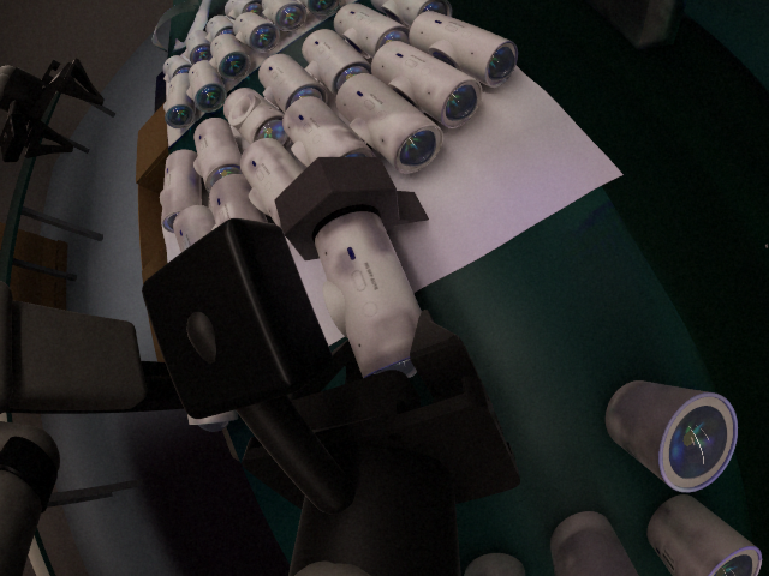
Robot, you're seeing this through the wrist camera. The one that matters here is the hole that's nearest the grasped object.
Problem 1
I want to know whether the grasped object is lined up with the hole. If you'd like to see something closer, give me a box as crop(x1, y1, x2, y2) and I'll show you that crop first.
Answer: crop(260, 130, 500, 370)
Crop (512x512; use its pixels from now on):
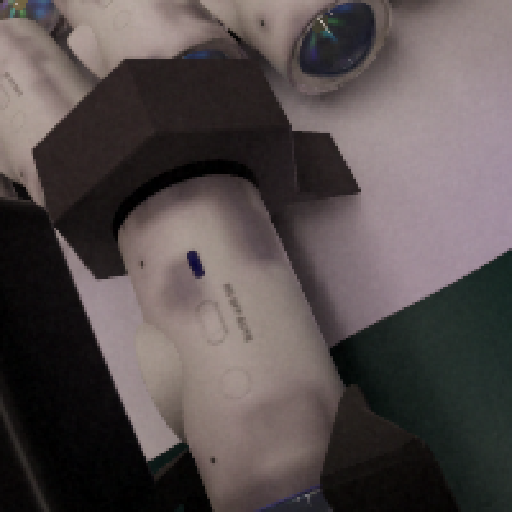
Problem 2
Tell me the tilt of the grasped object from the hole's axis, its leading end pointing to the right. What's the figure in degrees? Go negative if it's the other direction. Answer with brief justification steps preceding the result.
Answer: Leading end at (188, 217)
50 mm back along its center line: (243, 357)
If it were straight, that would be at (244, 355)
The difference has a component of 2.1 px to the left
At about 3.39 px/mm, that's 2.1 / 3.39 = 0.6 mm
Its tail end leans asin(0.6 / 50) = 1° that way, so its leading end points to the right
Answer: 1
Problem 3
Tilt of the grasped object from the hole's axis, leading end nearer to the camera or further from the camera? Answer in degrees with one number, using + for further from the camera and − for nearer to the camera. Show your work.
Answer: If it were straight, the grasped object would be seen about 61° from end-on
It's seen about 62° from end-on
Its tail end leans 62 - 61 = 1° further from the camera, so its leading end points nearer to the camera
Answer: -1
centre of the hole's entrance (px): (185, 209)
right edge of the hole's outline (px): (257, 180)
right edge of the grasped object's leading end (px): (257, 190)
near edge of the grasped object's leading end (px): (173, 182)
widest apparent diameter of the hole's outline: 155 px
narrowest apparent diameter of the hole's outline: 77 px
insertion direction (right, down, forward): [-0.37, -0.87, 0.32]
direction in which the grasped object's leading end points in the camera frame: [-0.36, -0.88, 0.30]
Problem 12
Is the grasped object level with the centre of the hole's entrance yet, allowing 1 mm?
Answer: yes
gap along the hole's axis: 0.8 mm
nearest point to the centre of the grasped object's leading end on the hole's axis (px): (186, 211)
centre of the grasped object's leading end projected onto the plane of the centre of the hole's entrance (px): (187, 215)
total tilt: 1°
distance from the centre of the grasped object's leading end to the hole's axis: 4.2 mm
